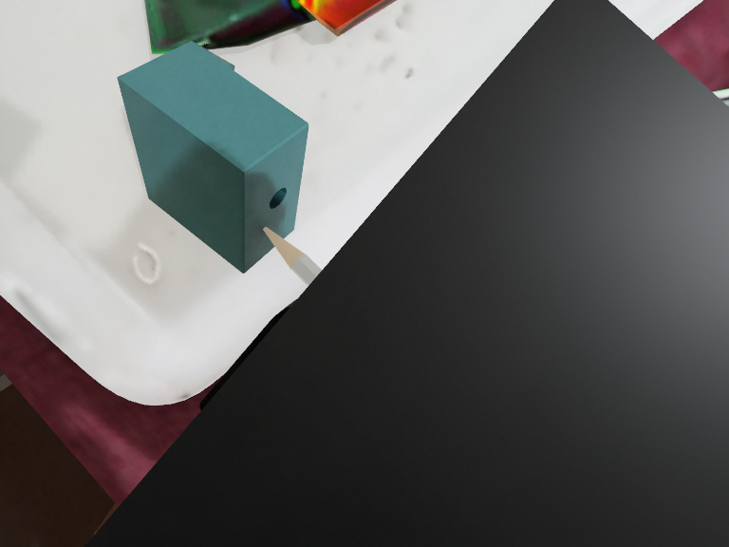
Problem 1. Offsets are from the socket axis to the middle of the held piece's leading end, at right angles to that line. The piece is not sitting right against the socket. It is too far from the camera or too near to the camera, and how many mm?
Too far from the camera, by 4.9 mm.
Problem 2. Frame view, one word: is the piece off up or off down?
down
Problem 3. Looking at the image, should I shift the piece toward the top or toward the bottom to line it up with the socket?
Shift it toward the top of the image.
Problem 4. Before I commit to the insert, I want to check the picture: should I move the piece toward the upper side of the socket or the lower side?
Move it toward the upper side in the picture.
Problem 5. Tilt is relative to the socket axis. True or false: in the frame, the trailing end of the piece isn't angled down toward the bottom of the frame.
False
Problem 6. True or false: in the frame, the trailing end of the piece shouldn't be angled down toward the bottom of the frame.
True
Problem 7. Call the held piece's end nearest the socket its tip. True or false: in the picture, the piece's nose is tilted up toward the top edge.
True
